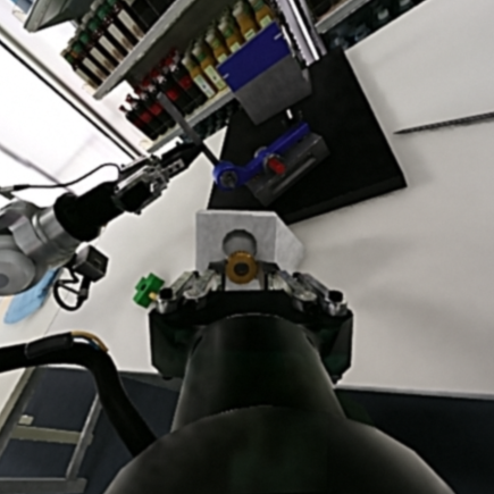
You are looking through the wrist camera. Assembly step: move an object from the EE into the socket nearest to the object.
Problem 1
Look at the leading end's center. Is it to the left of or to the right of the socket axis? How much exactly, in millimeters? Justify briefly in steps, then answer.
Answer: Leading end at (240, 265), socket at (239, 246)
Gap along the axis ≈ 6.4 mm
Pushed straight in, it lands at (241, 262)
Its miss has a component of 3.6 px to the right
Scale that way ≈ 1.06 px/mm
Offset = 3.6 / 1.06 = 3.4 mm
Final answer: right, 3.4 mm

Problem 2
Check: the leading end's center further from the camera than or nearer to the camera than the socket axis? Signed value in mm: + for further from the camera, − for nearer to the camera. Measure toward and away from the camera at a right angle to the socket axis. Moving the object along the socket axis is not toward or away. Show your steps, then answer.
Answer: Leading end at (240, 265), socket at (239, 246)
Gap along the axis ≈ 6.4 mm
Pushed straight in, it lands at (241, 262)
Its miss has a component of 15.7 px further from the camera
Scale that way ≈ 1.02 px/mm
Offset = 15.7 / 1.02 = 15.4 mm
Final answer: +15.4

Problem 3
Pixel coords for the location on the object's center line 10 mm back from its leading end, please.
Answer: (241, 268)

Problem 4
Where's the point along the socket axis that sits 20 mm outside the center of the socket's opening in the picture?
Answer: (238, 253)

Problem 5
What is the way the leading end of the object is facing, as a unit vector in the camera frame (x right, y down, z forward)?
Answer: [0.02, -0.13, 0.99]

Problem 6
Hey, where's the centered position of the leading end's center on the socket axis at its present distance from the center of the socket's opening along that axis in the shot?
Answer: (239, 248)
